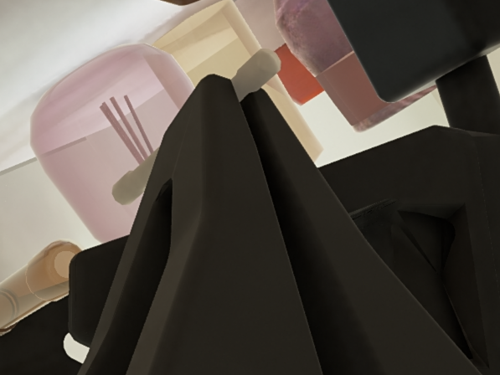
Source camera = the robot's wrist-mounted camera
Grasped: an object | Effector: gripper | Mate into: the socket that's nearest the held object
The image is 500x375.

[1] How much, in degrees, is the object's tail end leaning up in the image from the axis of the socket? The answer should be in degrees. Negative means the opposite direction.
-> 0

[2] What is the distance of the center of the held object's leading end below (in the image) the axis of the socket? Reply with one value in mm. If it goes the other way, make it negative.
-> -4.9
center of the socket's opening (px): [66, 264]
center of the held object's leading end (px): [123, 193]
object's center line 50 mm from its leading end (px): [267, 61]
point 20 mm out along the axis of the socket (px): [106, 230]
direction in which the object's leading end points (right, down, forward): [-0.38, 0.46, 0.80]
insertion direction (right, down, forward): [-0.38, 0.45, 0.81]

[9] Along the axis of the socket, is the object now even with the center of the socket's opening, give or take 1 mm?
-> no
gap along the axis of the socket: 24.6 mm
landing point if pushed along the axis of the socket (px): [73, 237]
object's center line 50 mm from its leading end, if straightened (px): [266, 63]
